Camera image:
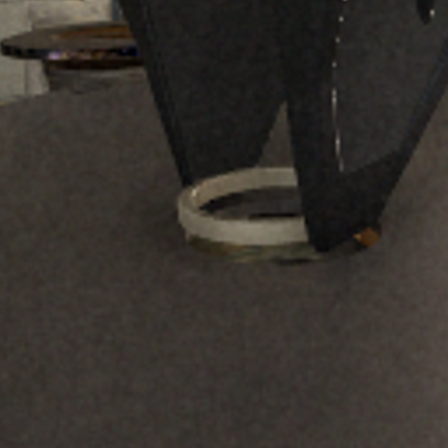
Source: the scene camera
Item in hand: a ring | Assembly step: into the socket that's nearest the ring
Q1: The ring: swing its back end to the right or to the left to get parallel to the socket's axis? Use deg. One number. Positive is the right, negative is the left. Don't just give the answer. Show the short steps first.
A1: Lower end at (274, 211)
10 mm back along its center line: (271, 150)
If it were straight, that would be at (272, 150)
The difference has a component of 1.8 px to the left
At about 6.42 px/mm, that's 1.8 / 6.42 = 0.3 mm
Its back end leans asin(0.3 / 10) = 2° that way, so its lower end points to the right
=> +2
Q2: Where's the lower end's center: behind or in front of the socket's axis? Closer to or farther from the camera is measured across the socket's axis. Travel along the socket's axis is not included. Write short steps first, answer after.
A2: Lower end at (274, 211), socket at (284, 229)
Gap along the axis ≈ 1.7 mm
Pushed straight in, it lands at (274, 221)
Its miss has a component of 8.3 px away from the viewer
Scale that way ≈ 2.05 px/mm
Offset = 8.3 / 2.05 = 4.0 mm
=> Behind
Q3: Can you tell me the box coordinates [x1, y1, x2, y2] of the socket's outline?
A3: [186, 200, 382, 265]
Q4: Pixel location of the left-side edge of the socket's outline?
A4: (185, 232)
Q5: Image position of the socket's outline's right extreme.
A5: (382, 227)
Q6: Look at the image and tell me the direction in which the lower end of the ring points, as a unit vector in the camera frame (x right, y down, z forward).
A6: [-0.01, 0.90, 0.43]
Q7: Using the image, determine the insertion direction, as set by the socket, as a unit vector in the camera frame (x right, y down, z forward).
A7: [-0.03, 0.91, 0.42]
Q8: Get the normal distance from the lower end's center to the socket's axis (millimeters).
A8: 4.3 mm
